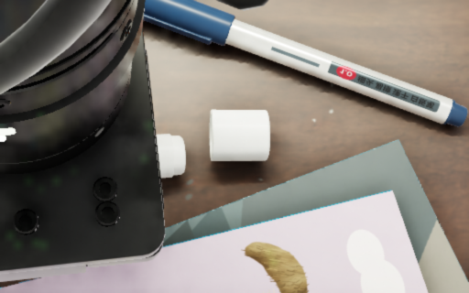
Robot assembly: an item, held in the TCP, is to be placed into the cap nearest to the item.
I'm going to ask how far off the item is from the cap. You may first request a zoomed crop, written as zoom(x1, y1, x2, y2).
zoom(130, 100, 260, 230)
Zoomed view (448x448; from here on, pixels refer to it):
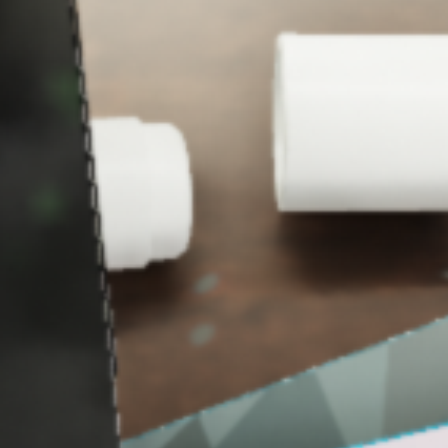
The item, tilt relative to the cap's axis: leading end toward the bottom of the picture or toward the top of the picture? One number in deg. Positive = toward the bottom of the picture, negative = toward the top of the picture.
-3
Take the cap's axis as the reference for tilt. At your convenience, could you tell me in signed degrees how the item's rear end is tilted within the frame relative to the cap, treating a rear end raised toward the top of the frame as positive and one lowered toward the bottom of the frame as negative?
-3°
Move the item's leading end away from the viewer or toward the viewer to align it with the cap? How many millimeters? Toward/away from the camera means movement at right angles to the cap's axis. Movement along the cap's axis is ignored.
Can't tell exactly from this view: probably between 12.0 mm toward and 12.0 mm away. I'd look again from closer, or from another side.
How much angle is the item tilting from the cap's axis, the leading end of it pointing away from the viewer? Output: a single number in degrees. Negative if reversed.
+10
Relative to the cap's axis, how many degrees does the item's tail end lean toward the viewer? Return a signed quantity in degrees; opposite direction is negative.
+10
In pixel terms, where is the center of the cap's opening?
(278, 122)
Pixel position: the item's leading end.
(179, 190)
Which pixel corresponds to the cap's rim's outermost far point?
(274, 123)
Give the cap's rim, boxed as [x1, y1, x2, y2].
[274, 46, 283, 199]
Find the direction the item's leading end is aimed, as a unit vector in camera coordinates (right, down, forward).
[0.97, -0.05, 0.25]
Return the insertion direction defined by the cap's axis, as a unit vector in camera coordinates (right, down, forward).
[1.00, 0.00, 0.09]
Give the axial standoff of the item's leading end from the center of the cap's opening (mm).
10.9
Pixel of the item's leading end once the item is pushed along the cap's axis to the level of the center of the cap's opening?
(278, 189)
